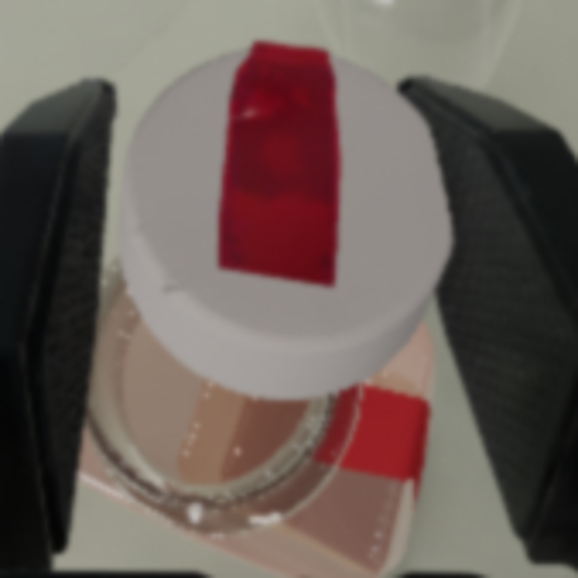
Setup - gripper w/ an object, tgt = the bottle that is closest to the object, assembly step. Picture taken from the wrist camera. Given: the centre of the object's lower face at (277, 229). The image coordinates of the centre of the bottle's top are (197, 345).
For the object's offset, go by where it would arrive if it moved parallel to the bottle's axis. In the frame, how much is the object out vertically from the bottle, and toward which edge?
11.2 mm, toward the top edge
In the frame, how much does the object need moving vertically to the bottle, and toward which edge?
11.2 mm, toward the bottom edge
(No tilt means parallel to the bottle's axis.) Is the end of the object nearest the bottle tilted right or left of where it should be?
left
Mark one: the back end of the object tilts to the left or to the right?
right
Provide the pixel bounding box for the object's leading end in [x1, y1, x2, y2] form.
[119, 97, 435, 399]
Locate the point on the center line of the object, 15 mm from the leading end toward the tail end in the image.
(290, 172)
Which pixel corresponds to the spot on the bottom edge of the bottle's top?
(196, 504)
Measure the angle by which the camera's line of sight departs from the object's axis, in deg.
25.0 deg
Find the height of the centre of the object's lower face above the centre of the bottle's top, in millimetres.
10.2 mm
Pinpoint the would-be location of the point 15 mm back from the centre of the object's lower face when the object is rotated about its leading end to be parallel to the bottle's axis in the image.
(257, 184)
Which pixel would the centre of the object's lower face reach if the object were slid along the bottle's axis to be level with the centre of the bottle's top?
(288, 253)
